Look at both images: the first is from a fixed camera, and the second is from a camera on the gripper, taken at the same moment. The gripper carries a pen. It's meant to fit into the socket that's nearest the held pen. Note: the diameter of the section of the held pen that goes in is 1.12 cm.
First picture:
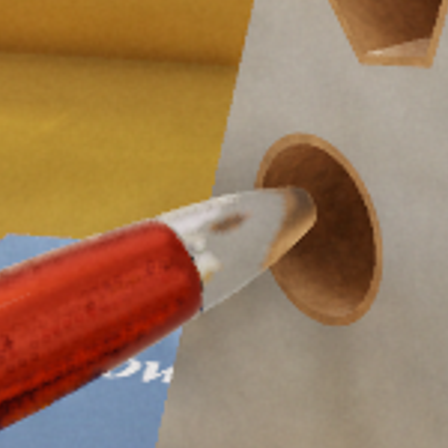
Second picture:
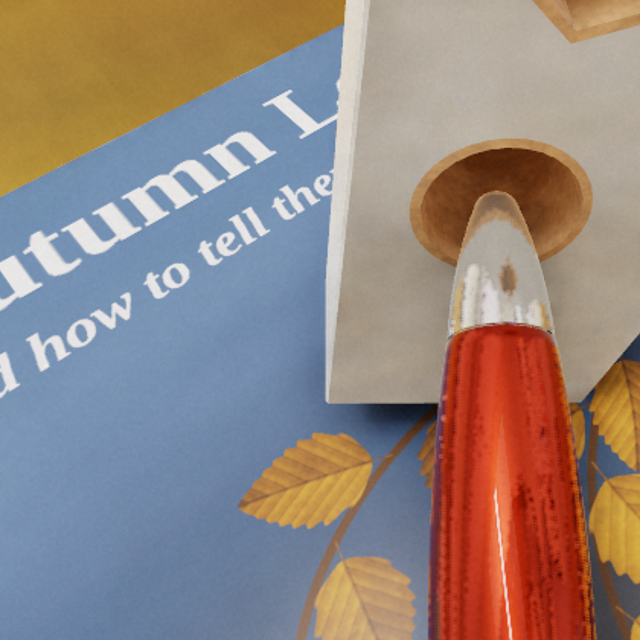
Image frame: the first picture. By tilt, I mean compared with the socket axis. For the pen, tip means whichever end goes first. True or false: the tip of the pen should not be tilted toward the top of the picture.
True
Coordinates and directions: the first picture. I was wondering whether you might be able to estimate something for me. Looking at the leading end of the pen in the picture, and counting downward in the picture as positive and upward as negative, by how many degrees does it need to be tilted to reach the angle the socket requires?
+7°
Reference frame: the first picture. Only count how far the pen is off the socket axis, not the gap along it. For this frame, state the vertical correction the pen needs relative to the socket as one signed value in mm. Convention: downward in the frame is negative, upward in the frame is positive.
-2.6 mm
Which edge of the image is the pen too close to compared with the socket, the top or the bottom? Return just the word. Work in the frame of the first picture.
top
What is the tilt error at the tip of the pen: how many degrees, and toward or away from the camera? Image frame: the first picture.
11° toward the camera
